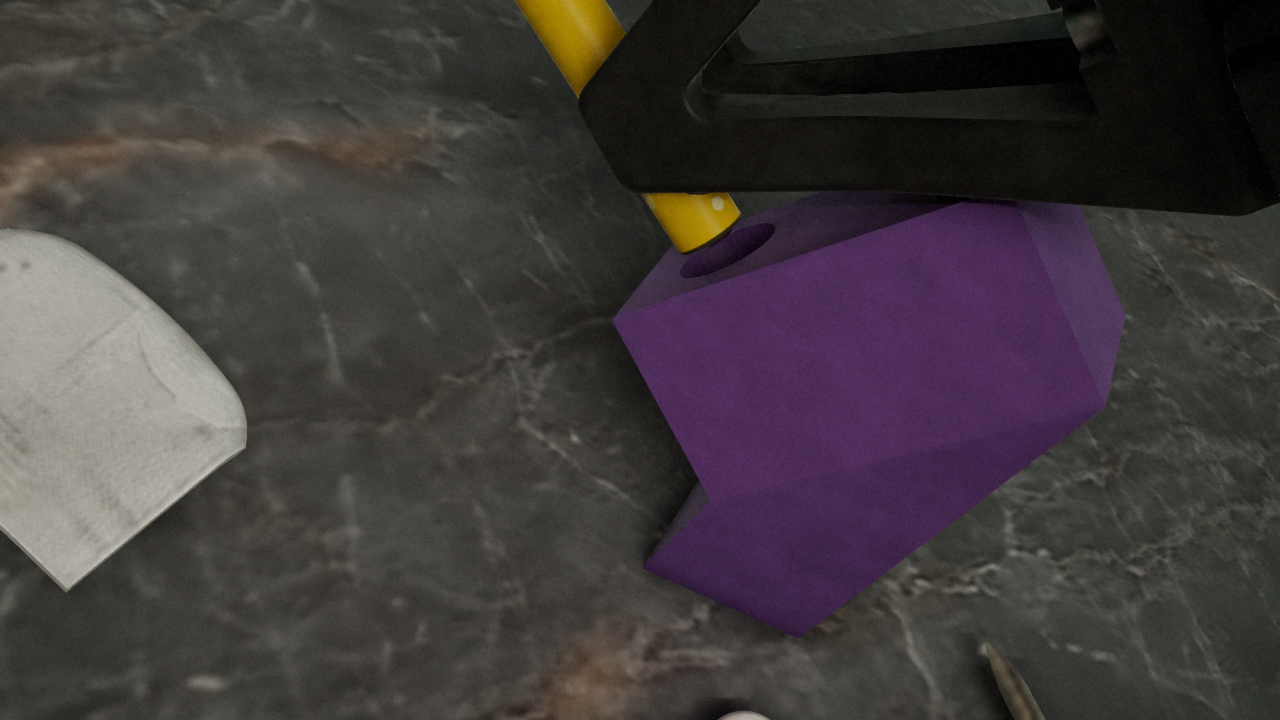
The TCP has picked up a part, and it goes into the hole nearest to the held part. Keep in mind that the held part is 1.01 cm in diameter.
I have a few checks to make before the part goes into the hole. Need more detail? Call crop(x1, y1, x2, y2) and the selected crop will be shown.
crop(470, 0, 830, 360)
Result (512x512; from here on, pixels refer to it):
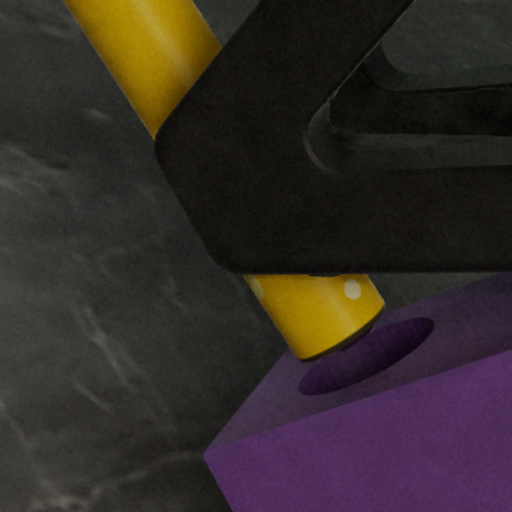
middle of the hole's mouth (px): [365, 356]
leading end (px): [347, 341]
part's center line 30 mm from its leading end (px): [177, 77]
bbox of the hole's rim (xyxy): [298, 317, 434, 395]
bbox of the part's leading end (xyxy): [304, 311, 391, 370]
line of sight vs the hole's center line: 74°
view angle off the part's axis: 78°
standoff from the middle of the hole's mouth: 3 mm
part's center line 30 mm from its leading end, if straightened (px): [205, 62]
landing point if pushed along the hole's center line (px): [361, 368]
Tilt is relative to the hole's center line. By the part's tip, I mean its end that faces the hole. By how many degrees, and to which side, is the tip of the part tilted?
6° to the right
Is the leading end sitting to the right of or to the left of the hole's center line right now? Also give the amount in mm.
left, 1 mm
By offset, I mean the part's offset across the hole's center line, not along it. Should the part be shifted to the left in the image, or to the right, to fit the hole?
It should be shifted to the right.
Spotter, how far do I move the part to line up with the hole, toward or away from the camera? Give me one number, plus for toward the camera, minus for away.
-3 mm
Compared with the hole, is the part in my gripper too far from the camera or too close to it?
It's too close to the camera.
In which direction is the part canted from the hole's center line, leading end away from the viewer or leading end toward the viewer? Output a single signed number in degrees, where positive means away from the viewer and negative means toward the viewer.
-3
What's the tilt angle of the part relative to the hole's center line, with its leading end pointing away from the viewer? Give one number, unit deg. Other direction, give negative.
-3
